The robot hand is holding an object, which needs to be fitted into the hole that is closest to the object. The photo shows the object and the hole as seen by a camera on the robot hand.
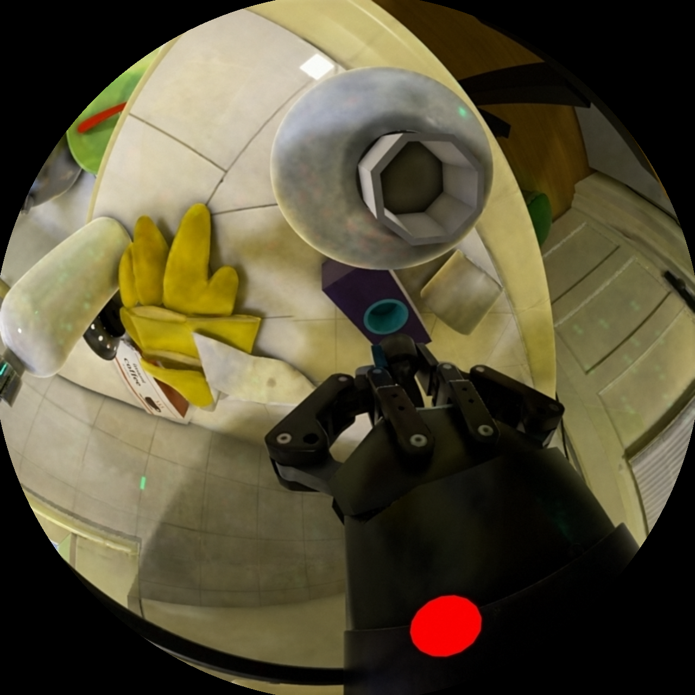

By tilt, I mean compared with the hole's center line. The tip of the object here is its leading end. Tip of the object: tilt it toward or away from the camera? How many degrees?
Toward, 6.9°
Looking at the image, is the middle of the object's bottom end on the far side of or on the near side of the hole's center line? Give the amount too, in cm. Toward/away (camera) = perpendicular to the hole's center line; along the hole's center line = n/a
Far side, 0.5 cm
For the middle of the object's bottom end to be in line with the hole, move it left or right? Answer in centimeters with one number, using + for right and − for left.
0.0
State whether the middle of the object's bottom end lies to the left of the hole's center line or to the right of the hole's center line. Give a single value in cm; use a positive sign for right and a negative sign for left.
0.0
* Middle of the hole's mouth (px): (386, 317)
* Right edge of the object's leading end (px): (413, 342)
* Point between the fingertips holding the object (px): (396, 357)
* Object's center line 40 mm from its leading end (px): (407, 390)
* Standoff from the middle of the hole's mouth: 2.8 cm
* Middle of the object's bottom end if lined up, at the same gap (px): (394, 343)
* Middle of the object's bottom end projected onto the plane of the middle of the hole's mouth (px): (388, 322)
